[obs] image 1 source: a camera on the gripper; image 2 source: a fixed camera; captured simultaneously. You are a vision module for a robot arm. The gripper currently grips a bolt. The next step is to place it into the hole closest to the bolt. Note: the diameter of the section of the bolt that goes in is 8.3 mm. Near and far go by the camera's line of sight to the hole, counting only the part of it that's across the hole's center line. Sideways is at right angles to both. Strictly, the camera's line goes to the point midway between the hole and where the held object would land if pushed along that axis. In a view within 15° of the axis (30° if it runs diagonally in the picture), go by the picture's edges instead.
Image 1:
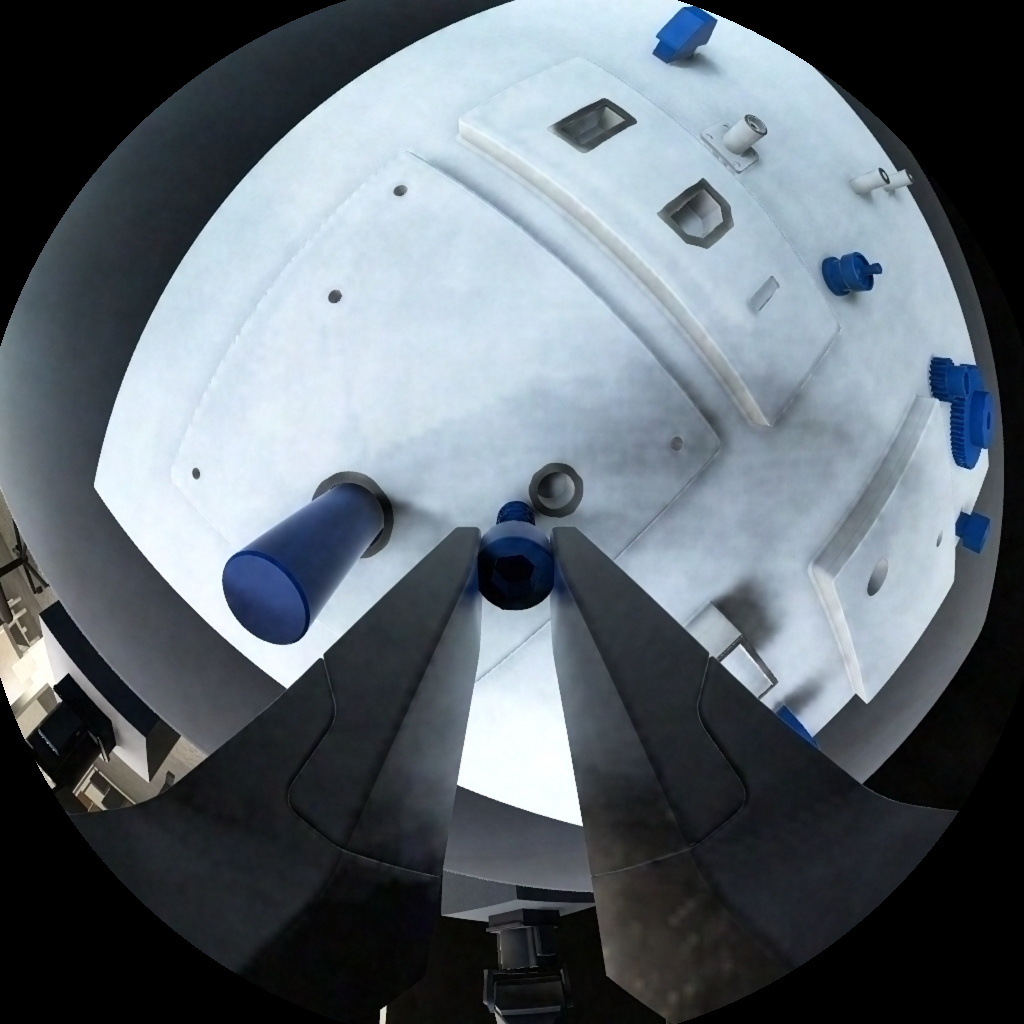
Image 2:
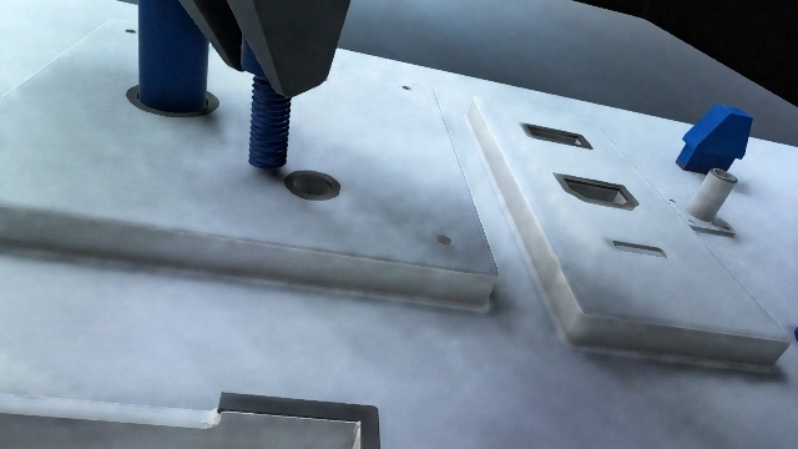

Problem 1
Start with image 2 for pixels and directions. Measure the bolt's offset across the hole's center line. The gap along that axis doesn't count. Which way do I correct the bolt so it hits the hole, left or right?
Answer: right
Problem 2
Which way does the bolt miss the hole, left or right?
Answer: left
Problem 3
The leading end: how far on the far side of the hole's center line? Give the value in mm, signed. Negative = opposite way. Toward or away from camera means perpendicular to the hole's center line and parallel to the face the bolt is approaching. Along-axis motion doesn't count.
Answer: 3
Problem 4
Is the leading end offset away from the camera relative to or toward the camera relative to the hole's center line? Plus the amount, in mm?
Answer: away, 3 mm
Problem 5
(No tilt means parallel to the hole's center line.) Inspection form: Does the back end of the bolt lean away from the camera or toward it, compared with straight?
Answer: The back end leans 3° away from the camera.
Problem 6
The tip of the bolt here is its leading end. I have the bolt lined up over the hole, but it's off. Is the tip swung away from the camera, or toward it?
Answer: Toward the camera.
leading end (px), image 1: x=516, y=517
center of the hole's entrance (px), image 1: x=556, y=490
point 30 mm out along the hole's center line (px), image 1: x=590, y=538
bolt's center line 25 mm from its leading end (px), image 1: x=515, y=566
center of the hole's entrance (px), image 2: x=312, y=184
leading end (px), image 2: x=267, y=161
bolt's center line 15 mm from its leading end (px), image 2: x=272, y=96
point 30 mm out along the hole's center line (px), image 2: x=336, y=53
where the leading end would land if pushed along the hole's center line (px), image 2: x=266, y=170
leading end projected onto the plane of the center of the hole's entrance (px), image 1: x=515, y=514
